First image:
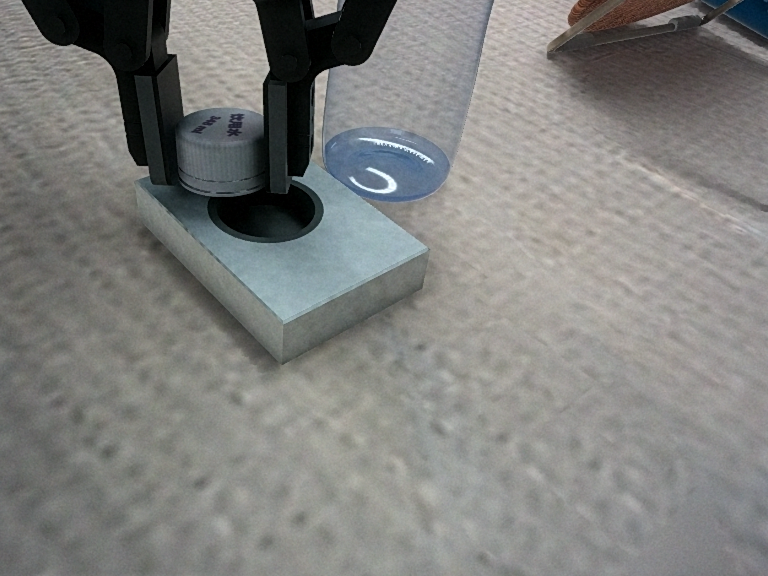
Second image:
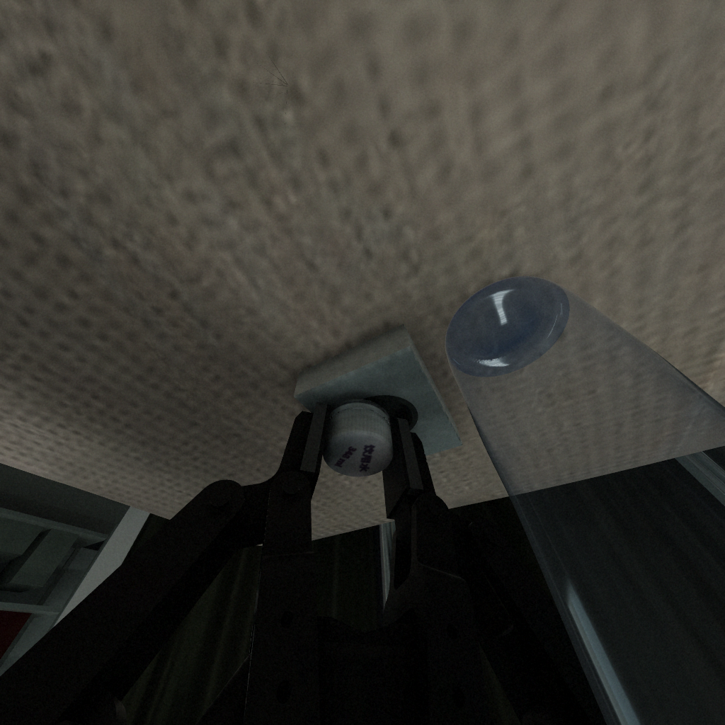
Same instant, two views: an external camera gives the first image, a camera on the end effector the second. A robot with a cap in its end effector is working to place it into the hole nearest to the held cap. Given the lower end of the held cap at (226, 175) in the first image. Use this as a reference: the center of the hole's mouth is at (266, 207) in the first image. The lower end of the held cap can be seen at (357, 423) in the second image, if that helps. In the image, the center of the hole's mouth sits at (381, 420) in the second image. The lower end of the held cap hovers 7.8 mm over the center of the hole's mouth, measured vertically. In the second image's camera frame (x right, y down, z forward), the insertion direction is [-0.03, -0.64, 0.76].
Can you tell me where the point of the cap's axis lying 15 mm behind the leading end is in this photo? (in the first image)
(223, 133)
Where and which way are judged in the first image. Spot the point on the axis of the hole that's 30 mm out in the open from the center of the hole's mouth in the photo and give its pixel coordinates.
(267, 128)
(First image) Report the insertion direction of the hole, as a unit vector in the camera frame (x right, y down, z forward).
[-0.12, 0.74, 0.66]
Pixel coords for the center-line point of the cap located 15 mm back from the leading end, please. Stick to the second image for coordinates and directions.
(357, 449)
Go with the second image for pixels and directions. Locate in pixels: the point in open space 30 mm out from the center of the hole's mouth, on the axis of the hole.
(386, 475)
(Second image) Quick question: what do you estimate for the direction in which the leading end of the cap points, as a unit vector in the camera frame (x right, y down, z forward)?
[0.00, -0.54, 0.84]
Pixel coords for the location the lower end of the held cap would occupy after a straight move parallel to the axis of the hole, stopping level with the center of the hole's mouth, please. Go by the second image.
(357, 410)
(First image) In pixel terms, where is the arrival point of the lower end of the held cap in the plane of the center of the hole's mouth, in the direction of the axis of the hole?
(227, 194)
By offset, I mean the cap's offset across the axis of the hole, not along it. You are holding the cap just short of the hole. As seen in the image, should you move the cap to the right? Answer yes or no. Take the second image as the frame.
Yes
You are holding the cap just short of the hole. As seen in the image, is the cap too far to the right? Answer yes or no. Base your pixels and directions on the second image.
No
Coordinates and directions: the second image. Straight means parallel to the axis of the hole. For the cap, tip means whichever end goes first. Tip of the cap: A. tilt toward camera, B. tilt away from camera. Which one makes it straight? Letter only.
A
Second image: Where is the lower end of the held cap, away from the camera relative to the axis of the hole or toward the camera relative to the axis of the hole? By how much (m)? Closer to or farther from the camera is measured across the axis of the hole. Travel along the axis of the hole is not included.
Toward, 0.0091 m
